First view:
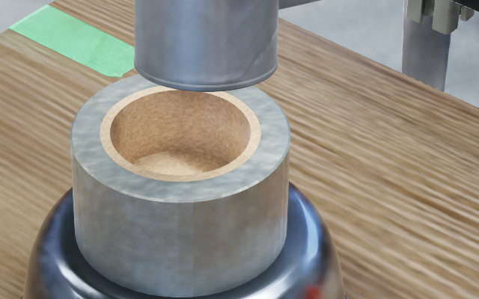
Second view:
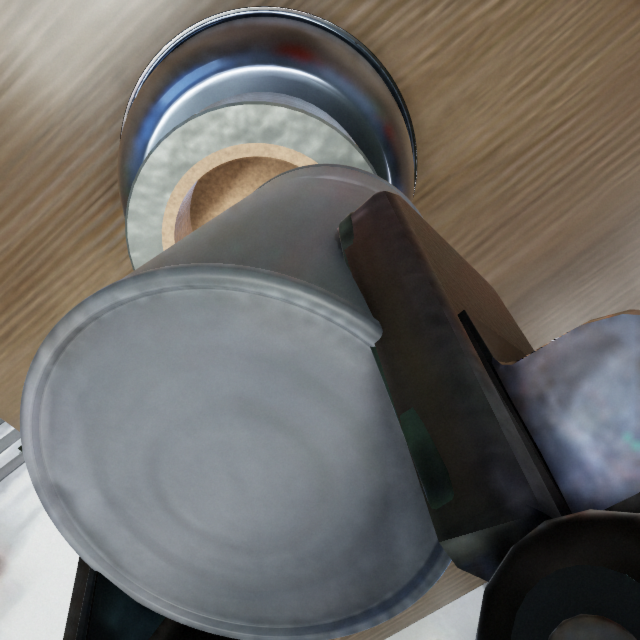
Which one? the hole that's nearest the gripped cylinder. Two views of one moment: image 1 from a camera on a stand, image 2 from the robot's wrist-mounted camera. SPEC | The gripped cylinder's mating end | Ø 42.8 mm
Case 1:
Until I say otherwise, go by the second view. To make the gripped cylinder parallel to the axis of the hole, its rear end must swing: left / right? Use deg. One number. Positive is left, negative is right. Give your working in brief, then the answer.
Leading end at [328, 273]
50 mm back along its center line: [266, 409]
If it were straight, that would be at [356, 427]
The difference has a component of 90.0 px left
At about 8.59 px/mm, that's 90.0 / 8.59 = 10.5 mm
Its rear end leans asin(10.5 / 50) = 12° that way, so its leading end points right
So: -12
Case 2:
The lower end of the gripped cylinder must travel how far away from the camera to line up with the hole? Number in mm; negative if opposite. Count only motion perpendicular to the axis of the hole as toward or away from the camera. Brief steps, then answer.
The second view: leading end at [328, 273], hole at [260, 243]
The first view: leading end at [205, 64], hole at [180, 131]
Let g be the gap along the axis, d the offset away from the second view's camera, and s the offset to the right in the second view
s ≈ 15.3 mm
In the second view it looks 3.6 mm out along the axis: 0.31 g + 0.94 d - 0.16 s = 3.6
In the first view it looks 19.8 mm out along the axis: 0.8 g - 0.1 d - 0.6 s = 19.8
Solving: g = 35.6 mm, d = -5.3 mm
So: 5.3
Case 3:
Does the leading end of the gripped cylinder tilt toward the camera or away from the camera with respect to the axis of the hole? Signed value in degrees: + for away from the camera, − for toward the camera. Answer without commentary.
2
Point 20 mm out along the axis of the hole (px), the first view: [180, 79]
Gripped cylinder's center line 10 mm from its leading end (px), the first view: [206, 32]
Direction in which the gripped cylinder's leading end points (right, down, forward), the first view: [-0.01, 0.90, 0.43]
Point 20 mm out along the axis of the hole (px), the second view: [256, 270]
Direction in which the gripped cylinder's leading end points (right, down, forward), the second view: [0.16, -0.39, 0.91]
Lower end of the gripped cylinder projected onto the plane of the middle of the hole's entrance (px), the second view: [319, 224]
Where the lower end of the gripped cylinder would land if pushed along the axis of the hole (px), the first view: [205, 159]
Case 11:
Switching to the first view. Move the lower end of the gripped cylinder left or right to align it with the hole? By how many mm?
7.8 mm left
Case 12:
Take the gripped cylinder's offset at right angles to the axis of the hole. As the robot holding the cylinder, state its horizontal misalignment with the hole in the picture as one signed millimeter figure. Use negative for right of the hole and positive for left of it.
-7.8 mm
